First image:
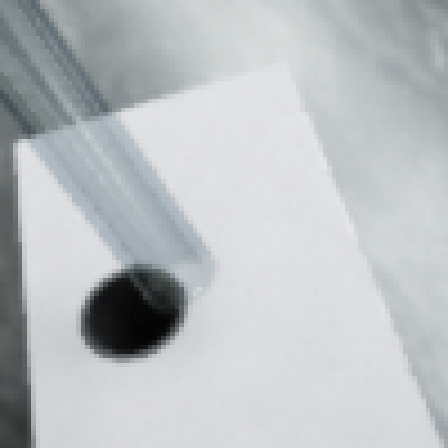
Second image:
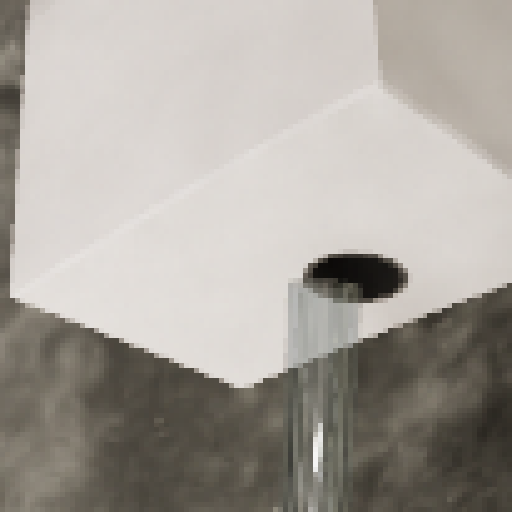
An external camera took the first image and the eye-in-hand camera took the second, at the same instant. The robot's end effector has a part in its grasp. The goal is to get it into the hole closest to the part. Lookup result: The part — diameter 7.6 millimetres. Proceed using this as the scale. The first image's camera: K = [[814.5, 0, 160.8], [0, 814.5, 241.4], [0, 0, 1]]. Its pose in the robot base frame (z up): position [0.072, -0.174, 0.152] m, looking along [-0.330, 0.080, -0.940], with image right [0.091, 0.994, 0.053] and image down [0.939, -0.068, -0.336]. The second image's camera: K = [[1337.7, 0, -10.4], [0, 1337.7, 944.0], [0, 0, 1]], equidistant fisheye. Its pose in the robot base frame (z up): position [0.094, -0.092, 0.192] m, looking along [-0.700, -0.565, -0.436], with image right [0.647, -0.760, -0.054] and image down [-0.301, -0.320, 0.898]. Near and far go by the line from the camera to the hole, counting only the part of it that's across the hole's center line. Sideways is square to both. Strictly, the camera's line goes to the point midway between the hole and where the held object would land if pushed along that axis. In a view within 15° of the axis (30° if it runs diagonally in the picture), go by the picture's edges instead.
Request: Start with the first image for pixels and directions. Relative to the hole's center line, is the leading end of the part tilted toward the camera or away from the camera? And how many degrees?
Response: Toward, 21 degrees
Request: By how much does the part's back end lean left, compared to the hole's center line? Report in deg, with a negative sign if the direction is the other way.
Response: 10
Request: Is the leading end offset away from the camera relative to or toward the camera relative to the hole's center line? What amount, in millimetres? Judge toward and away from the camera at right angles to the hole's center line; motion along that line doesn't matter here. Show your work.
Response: The first image: leading end at (184, 283), hole at (132, 311)
The second image: leading end at (324, 283), hole at (355, 278)
Let g be the gap along the axis, d the offset away from the first image's camera, and s the offset to the right in the first image
s ≈ 5.9 mm
In the first image it looks 0.1 mm out along the axis: 0.59 g + 0.81 d - 0.05 s = 0.1
In the second image it looks 0.6 mm out along the axis: 0.86 g + 0.4 d - 0.31 s = 0.6
Solving: g = 3.9 mm, d = -2.4 mm
Answer: Toward, 2.4 mm
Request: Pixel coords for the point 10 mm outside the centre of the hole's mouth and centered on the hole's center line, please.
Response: (103, 255)
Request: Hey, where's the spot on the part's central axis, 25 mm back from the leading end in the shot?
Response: (35, 76)
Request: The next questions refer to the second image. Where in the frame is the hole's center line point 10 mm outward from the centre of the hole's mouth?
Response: (358, 358)
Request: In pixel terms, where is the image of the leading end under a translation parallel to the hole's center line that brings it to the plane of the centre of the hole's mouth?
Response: (323, 253)
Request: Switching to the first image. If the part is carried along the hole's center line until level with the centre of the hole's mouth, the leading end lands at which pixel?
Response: (192, 304)
